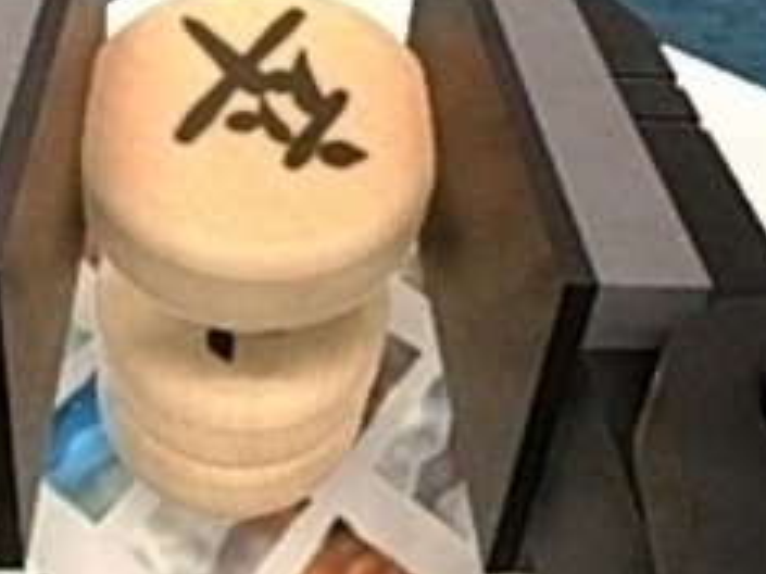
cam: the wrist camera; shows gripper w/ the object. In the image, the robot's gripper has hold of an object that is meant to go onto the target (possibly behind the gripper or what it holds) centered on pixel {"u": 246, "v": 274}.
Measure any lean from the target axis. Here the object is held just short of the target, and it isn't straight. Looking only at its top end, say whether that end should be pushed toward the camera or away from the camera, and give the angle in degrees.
Away from the camera, 4°

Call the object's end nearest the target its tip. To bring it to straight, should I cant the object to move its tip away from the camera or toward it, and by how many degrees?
Tip toward the camera, 4°

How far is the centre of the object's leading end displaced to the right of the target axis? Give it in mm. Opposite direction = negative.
-0.3

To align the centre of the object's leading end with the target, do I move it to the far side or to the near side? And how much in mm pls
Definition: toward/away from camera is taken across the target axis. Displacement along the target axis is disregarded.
Far side, 2.8 mm

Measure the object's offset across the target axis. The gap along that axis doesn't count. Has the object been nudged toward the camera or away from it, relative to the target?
Toward it

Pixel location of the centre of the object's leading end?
(253,181)

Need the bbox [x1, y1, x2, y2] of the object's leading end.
[80, 53, 422, 340]

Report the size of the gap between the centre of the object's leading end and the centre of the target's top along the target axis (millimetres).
15.8 mm

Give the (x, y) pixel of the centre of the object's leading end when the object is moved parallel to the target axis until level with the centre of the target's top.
(239,302)

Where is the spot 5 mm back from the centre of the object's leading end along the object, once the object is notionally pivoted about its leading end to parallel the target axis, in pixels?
(258,137)

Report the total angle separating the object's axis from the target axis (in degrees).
4°
